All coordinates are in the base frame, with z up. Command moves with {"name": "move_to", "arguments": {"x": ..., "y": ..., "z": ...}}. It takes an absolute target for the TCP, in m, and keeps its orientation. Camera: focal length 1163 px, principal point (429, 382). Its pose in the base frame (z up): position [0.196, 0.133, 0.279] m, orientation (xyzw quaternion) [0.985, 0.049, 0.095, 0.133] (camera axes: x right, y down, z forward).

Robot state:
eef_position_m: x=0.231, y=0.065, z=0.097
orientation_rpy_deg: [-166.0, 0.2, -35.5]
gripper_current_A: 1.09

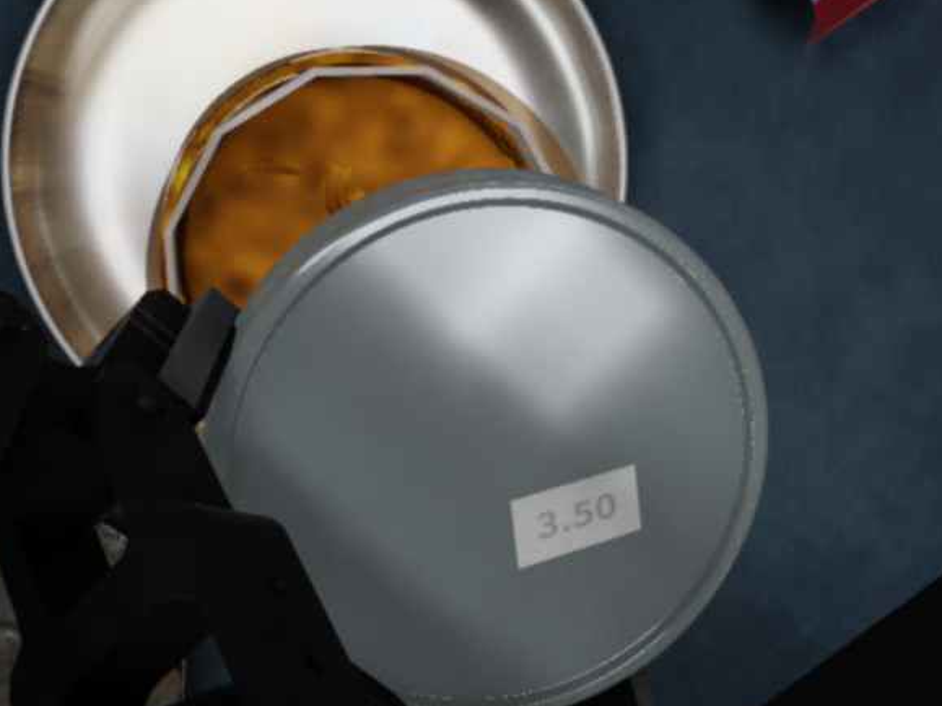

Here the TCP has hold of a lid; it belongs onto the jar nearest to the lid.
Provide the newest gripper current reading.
1.09 A

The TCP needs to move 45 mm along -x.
{"name": "move_to", "arguments": {"x": 0.186, "y": 0.065, "z": 0.097}}
